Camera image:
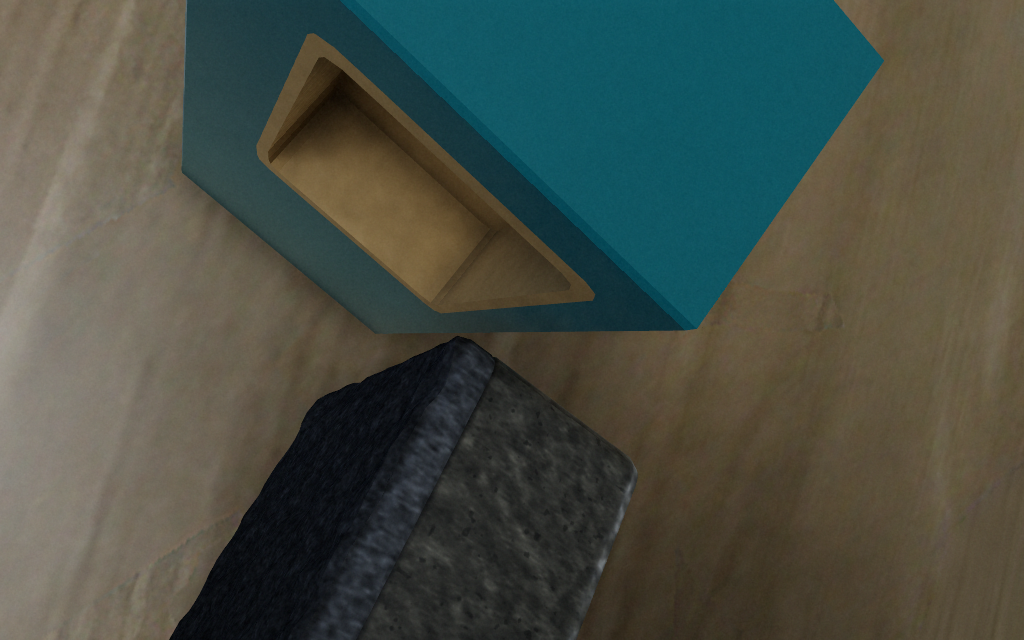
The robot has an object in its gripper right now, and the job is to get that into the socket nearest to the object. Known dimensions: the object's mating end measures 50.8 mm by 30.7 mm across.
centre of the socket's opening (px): [391, 212]
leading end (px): [463, 420]
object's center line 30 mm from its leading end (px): [361, 619]
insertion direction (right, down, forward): [0.59, -0.77, 0.24]
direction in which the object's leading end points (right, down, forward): [0.40, -0.79, 0.47]
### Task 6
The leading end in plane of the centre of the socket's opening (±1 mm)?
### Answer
no
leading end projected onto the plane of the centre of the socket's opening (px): [520, 346]
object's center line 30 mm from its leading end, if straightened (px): [329, 597]
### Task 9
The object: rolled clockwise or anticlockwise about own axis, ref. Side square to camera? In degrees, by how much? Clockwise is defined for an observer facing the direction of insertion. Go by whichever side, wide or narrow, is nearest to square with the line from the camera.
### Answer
clockwise, 21.5°
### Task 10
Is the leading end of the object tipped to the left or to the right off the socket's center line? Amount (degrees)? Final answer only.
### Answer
left, 8.0°
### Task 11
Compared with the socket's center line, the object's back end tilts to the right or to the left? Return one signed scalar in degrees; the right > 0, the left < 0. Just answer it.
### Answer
8.0
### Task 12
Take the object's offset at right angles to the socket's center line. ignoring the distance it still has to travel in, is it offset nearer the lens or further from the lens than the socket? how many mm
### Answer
further from the lens, 14 mm
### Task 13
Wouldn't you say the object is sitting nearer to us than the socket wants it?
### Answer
No
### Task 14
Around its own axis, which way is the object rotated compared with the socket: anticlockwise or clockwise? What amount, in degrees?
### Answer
clockwise, 1.5°
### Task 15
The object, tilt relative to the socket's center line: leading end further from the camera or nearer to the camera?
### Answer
further
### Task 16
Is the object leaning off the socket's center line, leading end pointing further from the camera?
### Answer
yes
